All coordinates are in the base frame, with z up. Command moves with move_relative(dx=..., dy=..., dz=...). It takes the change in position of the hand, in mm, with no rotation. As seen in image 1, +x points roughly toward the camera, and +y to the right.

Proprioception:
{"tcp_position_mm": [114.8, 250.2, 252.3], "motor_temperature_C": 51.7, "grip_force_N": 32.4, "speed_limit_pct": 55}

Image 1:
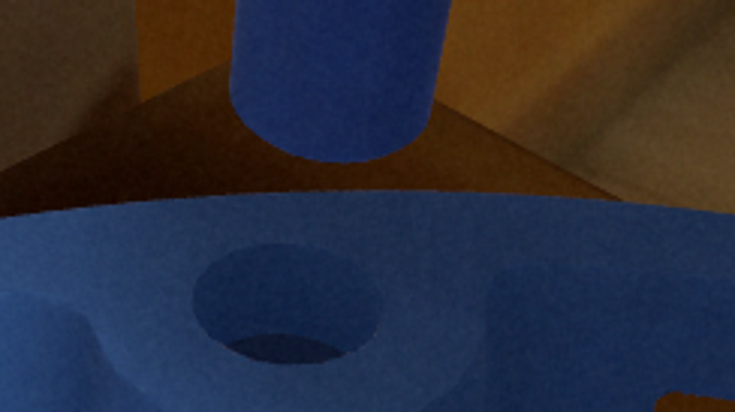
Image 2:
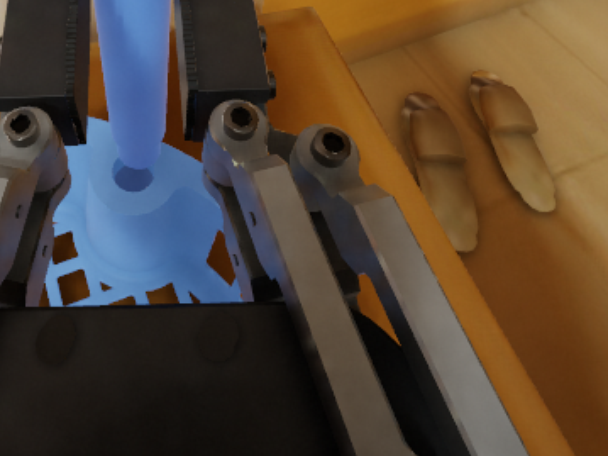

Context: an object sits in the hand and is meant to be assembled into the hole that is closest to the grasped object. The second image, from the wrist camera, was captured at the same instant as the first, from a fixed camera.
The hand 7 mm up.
move_relative(dx=0.0, dy=0.0, dz=7.0)
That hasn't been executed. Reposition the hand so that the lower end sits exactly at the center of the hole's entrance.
move_relative(dx=0.9, dy=-2.7, dz=-21.3)
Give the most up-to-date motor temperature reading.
51.7 C
